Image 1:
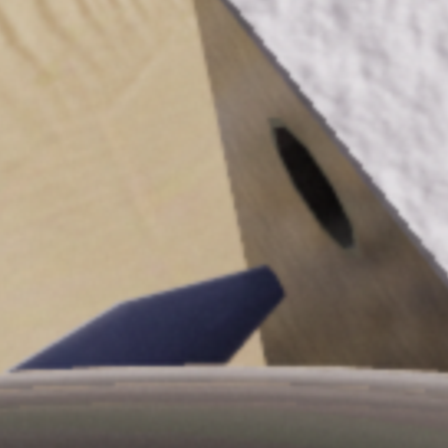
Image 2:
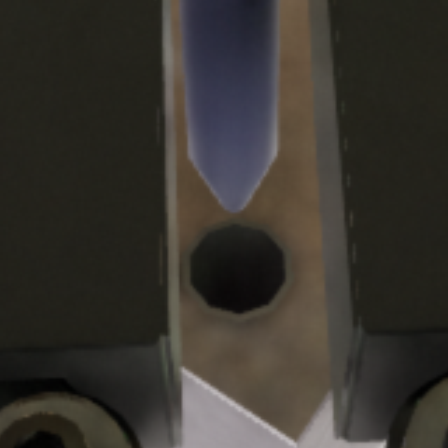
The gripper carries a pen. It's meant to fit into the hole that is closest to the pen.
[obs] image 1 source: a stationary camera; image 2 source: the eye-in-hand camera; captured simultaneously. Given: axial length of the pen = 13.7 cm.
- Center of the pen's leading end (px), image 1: (274, 280)
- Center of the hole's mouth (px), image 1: (314, 188)
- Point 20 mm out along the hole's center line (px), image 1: (117, 306)
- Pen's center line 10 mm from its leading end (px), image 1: (176, 340)
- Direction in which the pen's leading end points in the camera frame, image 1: [0.84, -0.52, 0.15]
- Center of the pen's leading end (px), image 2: (234, 201)
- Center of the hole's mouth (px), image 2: (237, 267)
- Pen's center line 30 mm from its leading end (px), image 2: (230, 51)
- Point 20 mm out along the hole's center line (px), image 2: (236, 179)
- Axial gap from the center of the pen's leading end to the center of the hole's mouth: 6.7 mm
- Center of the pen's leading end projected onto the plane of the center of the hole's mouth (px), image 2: (234, 229)
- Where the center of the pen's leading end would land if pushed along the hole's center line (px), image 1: (340, 240)
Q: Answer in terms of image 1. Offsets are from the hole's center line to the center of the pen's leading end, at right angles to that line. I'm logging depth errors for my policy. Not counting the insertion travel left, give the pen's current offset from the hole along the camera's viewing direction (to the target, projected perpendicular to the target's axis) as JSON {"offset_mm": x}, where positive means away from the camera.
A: {"offset_mm": 2.2}
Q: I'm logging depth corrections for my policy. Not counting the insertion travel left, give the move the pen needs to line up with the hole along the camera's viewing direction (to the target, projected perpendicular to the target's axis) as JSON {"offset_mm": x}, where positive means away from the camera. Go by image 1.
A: {"offset_mm": -2.2}
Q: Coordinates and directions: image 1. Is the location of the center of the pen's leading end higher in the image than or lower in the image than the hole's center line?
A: Lower
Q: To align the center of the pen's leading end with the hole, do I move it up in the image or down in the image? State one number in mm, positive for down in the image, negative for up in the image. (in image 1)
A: -5.0
